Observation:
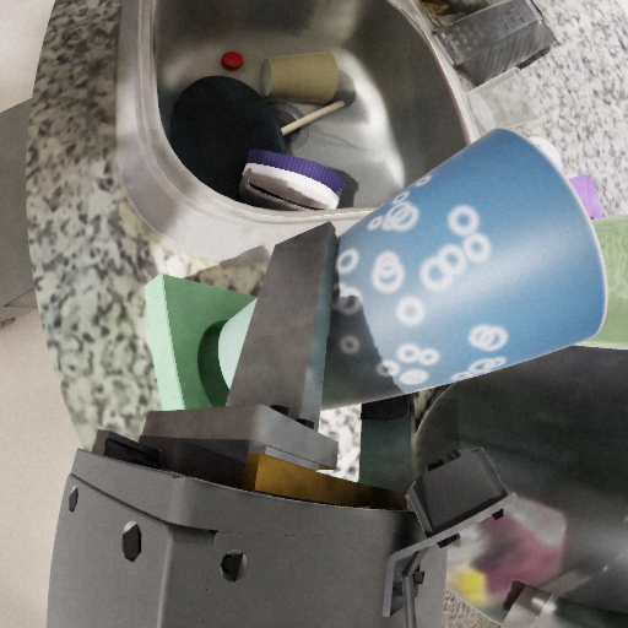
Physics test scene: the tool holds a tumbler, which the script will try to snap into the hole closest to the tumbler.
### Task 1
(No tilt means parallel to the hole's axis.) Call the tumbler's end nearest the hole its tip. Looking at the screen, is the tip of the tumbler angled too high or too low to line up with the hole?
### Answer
Too low
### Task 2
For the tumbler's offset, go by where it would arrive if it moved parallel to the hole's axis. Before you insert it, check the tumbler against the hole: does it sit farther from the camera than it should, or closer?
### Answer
Farther
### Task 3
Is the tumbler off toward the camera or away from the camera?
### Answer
away from the camera
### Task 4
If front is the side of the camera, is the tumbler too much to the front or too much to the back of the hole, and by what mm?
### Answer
Too much to the back, 3.5 mm.
